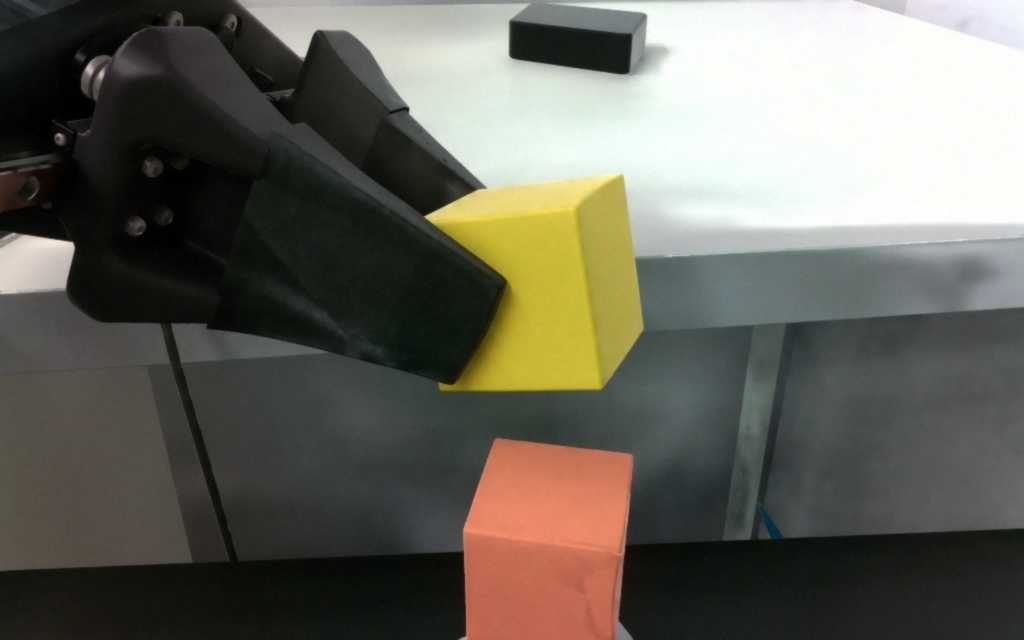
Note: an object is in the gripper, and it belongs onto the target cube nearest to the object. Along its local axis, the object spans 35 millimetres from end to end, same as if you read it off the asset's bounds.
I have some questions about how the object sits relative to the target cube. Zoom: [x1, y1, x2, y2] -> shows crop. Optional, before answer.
[240, 90, 790, 640]
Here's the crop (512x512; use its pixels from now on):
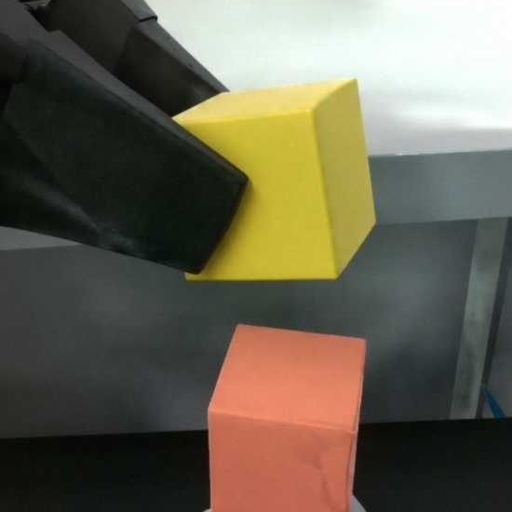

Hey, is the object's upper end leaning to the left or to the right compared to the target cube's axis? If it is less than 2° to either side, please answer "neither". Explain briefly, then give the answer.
Lower end at [285, 251]
30 mm back along its center line: [264, 121]
If it were straight, that would be at [288, 127]
The difference has a component of 25.1 px to the left
At about 4.74 px/mm, that's 25.1 / 4.74 = 5.3 mm
Its upper end leans asin(5.3 / 30) = 10° that way, so its lower end points to the right
Final answer: Left

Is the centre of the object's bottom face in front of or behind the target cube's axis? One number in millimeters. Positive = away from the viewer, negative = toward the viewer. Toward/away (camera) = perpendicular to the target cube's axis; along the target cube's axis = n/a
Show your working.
Lower end at [285, 251], target cube at [291, 371]
Gap along the axis ≈ 35.7 mm
Pushed straight on, it lands at [281, 375]
Its miss has a component of 4.8 px toward the viewer
Scale that way ≈ 2.64 px/mm
Offset = 4.8 / 2.64 = 1.8 mm
Final answer: -1.8

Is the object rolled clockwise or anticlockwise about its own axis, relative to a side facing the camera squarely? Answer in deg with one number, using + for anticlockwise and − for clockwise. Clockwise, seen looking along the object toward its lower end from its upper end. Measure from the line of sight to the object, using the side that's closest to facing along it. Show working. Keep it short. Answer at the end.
Across its lower end, its midline runs from [216, 253] to [359, 250]
Square to the camera, that would run from [210, 263] to [360, 239]
So it's rolled about 22° clockwise
Final answer: -22

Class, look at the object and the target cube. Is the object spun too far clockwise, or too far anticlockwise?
clockwise

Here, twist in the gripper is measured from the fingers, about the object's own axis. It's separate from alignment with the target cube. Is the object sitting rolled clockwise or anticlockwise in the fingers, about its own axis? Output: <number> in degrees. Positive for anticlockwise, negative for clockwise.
-7

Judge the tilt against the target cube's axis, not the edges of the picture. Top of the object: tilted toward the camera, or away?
Away

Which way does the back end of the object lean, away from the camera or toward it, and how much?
Away from the camera, 12 degrees.
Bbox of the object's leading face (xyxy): [184, 224, 376, 282]
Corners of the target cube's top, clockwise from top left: [236, 322], [367, 337], [357, 430], [205, 409]
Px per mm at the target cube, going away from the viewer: 2.6
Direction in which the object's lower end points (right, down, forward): [0.16, 0.95, 0.28]
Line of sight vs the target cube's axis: 50°
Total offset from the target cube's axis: 3.0 mm
